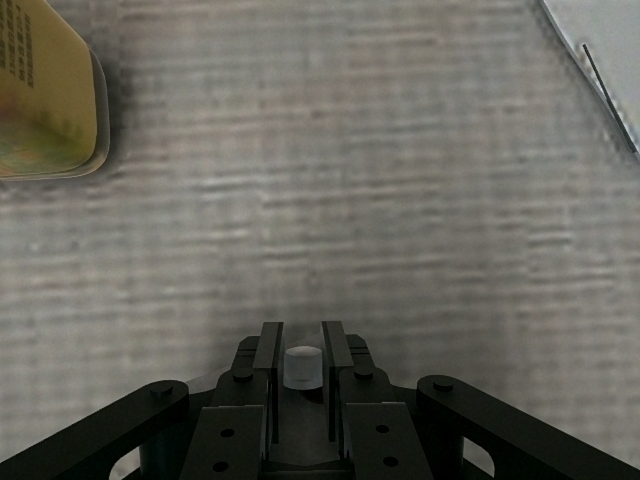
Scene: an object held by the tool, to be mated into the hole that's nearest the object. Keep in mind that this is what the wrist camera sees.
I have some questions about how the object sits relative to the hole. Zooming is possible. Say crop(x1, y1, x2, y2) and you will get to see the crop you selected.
crop(210, 310, 380, 480)
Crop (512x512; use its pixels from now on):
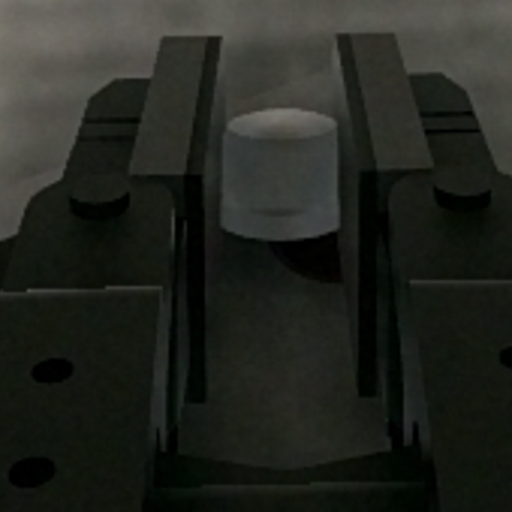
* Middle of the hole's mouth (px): (341, 228)
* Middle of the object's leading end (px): (282, 218)
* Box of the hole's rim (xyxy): [274, 183, 408, 277]
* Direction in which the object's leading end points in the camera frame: [0.00, 1.00, 0.04]
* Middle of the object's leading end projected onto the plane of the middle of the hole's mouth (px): (282, 244)
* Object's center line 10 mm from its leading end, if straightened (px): (280, 146)

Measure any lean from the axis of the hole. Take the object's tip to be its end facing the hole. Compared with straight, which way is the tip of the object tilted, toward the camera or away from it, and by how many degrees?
Toward the camera, 23°

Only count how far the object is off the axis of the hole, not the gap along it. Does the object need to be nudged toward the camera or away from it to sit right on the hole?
Away from it

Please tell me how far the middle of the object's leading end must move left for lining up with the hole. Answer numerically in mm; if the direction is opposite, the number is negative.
-7

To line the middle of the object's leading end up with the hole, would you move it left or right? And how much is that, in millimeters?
7 mm right
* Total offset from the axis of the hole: 7 mm
